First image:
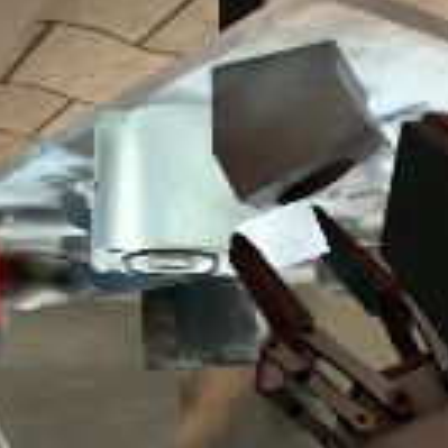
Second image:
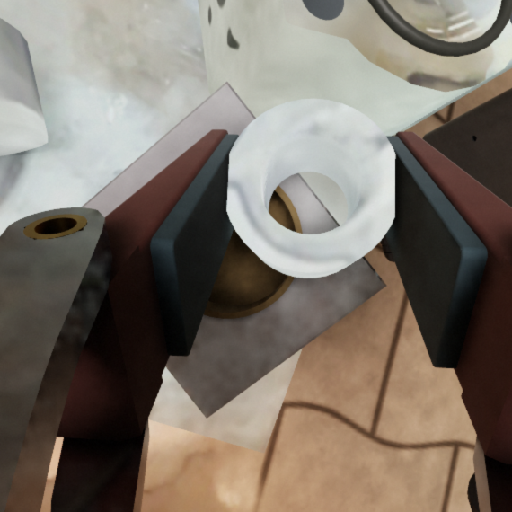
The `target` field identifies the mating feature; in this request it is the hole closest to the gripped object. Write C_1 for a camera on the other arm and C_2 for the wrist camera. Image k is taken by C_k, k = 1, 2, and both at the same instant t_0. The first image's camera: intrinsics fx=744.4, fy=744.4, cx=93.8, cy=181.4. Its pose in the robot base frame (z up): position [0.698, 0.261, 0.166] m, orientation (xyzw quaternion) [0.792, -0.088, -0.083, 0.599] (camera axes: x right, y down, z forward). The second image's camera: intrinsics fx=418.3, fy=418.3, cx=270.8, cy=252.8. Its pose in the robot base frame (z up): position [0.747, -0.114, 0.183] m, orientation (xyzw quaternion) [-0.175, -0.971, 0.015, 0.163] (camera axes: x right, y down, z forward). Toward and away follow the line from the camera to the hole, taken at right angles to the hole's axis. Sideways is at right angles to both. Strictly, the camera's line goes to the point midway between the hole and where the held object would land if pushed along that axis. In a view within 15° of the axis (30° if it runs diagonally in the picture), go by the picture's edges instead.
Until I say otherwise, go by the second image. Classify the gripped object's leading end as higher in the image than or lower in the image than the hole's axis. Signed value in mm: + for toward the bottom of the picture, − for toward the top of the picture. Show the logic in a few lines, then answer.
Leading end at (307, 210), hole at (225, 242)
Gap along the axis ≈ 4.2 mm
Pushed straight in, it lands at (307, 210)
Its miss has a component of 32.5 px toward the top of the picture
Scale that way ≈ 3.43 px/mm
Offset = 32.5 / 3.43 = 9.5 mm
Answer: -9.5
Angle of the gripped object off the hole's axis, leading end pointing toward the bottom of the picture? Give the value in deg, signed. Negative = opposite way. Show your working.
Leading end at (307, 210)
20 mm back along its center line: (309, 192)
If it were straight, that would be at (307, 208)
The difference has a component of 16.6 px toward the top of the picture
At about 4.36 px/mm, that's 16.6 / 4.36 = 3.8 mm
Its rear end leans asin(3.8 / 20) = 11° that way, so its leading end points toward the bottom of the picture
Answer: 11
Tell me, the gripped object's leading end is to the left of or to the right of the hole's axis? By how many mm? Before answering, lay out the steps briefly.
Leading end at (307, 210), hole at (225, 242)
Gap along the axis ≈ 4.2 mm
Pushed straight in, it lands at (307, 210)
Its miss has a component of 82.8 px to the right
Scale that way ≈ 3.41 px/mm
Offset = 82.8 / 3.41 = 24.3 mm
Answer: 24.3 mm right
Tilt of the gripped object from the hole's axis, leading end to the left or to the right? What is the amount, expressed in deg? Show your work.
Leading end at (307, 210)
20 mm back along its center line: (309, 192)
If it were straight, that would be at (307, 208)
The difference has a component of 2.2 px to the right
At about 4.35 px/mm, that's 2.2 / 4.35 = 0.5 mm
Its rear end leans asin(0.5 / 20) = 1° that way, so its leading end points to the left
Answer: 1 degree left
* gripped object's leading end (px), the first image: (272, 213)
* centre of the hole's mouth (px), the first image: (315, 183)
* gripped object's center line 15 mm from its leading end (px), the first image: (283, 240)
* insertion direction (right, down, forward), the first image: [-0.39, -0.85, 0.36]
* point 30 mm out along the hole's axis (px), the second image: (198, 250)
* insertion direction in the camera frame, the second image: [0.09, -0.09, 0.99]
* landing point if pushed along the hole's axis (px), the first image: (268, 206)
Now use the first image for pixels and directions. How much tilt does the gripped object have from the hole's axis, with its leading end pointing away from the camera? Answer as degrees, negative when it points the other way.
-9
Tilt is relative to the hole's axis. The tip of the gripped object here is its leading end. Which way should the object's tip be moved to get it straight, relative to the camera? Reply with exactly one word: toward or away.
away
